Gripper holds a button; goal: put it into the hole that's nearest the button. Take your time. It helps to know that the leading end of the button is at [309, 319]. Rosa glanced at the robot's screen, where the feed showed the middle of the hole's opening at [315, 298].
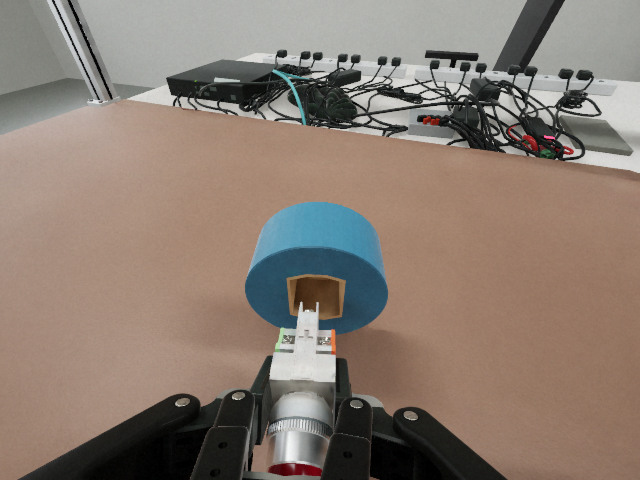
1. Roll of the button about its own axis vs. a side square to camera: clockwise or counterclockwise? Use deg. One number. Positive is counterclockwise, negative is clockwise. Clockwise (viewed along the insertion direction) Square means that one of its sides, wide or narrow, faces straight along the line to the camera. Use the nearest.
+4

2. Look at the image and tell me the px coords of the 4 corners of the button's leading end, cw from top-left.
[300, 300], [318, 301], [318, 337], [302, 336]

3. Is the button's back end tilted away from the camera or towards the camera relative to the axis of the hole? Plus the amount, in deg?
towards, 6°

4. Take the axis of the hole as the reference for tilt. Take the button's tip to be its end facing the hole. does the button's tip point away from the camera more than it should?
yes

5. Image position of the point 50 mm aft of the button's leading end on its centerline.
[302, 404]

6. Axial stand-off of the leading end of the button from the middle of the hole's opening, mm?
17 mm

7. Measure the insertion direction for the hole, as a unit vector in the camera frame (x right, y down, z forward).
[0.04, -0.66, 0.75]

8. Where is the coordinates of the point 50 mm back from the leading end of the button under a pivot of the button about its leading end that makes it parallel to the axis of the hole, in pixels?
[302, 409]

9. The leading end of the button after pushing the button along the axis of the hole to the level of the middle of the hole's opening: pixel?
[311, 298]

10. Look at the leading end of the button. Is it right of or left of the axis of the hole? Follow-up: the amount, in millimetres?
left, 3 mm

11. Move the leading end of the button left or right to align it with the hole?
right

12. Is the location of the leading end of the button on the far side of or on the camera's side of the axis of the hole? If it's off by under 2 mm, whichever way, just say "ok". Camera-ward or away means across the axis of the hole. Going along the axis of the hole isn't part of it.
ok

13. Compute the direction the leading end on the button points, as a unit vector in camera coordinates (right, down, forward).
[0.04, -0.58, 0.81]

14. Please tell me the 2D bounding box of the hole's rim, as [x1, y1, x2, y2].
[289, 277, 342, 317]
